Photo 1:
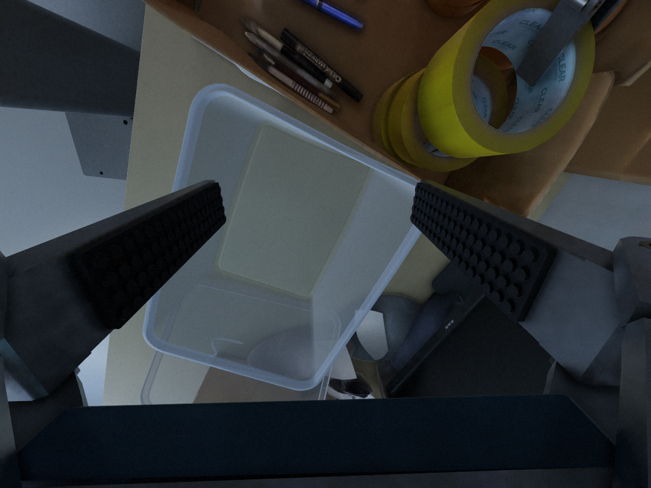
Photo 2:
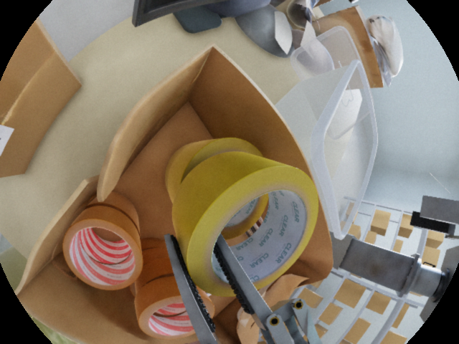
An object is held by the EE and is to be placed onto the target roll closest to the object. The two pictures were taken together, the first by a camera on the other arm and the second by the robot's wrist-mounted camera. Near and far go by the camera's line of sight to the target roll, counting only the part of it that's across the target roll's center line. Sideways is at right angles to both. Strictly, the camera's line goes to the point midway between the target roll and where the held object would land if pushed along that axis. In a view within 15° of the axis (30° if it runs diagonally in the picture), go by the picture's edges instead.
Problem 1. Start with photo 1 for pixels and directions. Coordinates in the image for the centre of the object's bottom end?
[472, 97]
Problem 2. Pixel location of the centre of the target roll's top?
[453, 117]
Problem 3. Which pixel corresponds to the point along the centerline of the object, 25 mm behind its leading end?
[490, 89]
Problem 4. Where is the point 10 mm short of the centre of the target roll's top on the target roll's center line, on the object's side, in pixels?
[458, 116]
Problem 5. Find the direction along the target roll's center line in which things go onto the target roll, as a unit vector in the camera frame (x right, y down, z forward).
[-0.03, -0.43, 0.90]
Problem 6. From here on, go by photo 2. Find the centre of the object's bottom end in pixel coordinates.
[231, 210]
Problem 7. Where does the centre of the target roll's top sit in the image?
[232, 191]
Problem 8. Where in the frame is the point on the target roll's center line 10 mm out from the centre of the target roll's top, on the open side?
[237, 194]
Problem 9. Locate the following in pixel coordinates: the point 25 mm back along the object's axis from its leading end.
[243, 221]
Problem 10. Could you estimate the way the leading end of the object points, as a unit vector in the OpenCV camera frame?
[-0.42, -0.24, 0.87]
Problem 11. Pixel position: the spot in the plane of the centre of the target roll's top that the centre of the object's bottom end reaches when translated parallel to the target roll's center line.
[222, 204]
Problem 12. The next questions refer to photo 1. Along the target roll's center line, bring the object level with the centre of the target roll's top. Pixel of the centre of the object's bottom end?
[462, 100]
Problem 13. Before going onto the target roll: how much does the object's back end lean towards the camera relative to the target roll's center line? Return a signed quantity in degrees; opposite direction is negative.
-4
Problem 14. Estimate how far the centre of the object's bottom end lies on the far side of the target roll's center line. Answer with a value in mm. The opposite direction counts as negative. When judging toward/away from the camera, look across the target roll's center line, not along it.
8.7
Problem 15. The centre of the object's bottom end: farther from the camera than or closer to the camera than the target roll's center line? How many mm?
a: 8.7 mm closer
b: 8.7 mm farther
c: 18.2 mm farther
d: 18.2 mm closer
b
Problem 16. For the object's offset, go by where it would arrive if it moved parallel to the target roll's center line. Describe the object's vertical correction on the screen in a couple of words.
Move it down
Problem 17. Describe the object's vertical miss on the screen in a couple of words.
Too far up
